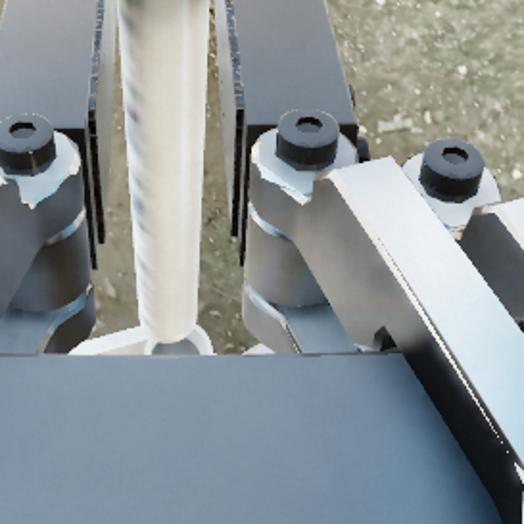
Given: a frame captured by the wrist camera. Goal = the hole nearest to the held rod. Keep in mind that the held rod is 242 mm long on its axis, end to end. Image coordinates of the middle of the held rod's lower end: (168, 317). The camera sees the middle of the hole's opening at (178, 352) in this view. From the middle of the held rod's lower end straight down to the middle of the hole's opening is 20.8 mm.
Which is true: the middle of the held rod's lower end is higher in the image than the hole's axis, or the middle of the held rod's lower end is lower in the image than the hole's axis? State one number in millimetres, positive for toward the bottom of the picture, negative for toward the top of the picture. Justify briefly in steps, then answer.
Lower end at (168, 317), hole at (178, 352)
Gap along the axis ≈ 20.8 mm
Pushed straight in, it lands at (163, 334)
Its miss has a component of 17.4 px toward the top of the picture
Scale that way ≈ 3.62 px/mm
Offset = 17.4 / 3.62 = 4.8 mm
Answer: -4.8
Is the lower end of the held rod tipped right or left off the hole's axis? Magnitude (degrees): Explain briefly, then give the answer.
Lower end at (168, 317)
50 mm back along its center line: (166, 212)
If it were straight, that would be at (181, 263)
The difference has a component of 14.8 px left
At about 4.92 px/mm, that's 14.8 / 4.92 = 3.0 mm
Its tail end leans asin(3.0 / 50) = 3° that way, so its lower end points right
Answer: Right, 3°
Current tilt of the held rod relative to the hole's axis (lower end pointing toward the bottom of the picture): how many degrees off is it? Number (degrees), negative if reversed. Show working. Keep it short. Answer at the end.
Lower end at (168, 317)
50 mm back along its center line: (166, 212)
If it were straight, that would be at (181, 263)
The difference has a component of 52.8 px toward the top of the picture
At about 4.7 px/mm, that's 52.8 / 4.7 = 11.2 mm
Its tail end leans asin(11.2 / 50) = 13° that way, so its lower end points toward the bottom of the picture
Answer: 13
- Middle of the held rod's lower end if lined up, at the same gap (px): (184, 336)
